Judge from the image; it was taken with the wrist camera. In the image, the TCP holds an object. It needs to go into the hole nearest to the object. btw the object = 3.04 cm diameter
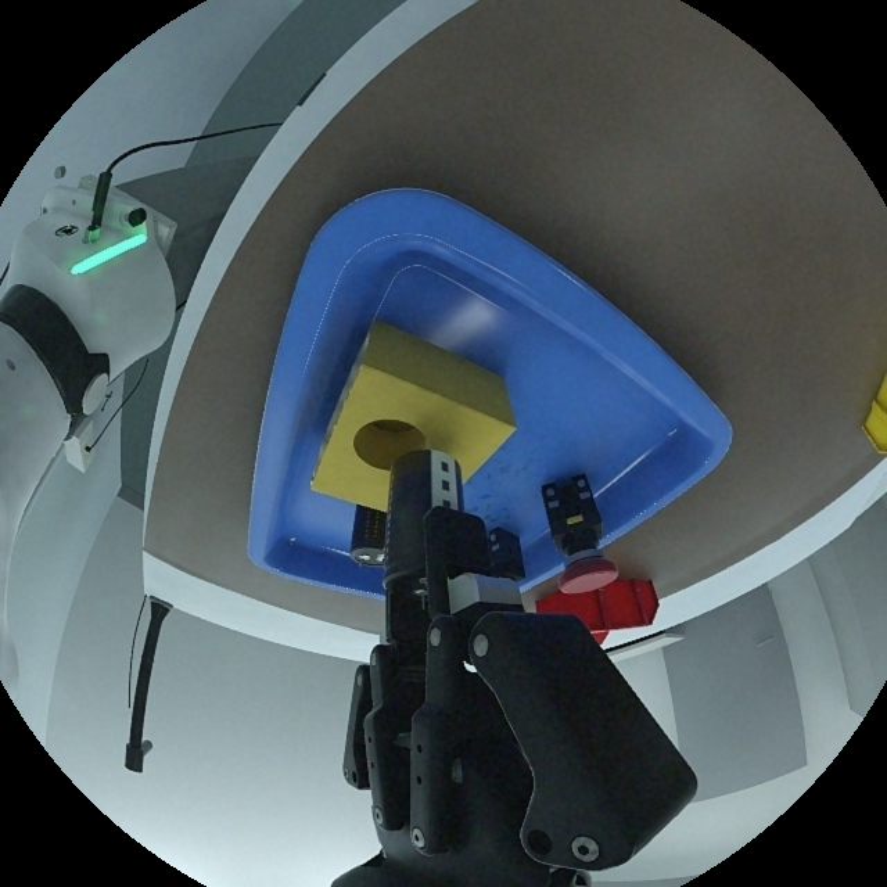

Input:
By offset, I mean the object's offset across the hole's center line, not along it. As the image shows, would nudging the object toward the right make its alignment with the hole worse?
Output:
Yes
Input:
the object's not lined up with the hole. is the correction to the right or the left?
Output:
to the left
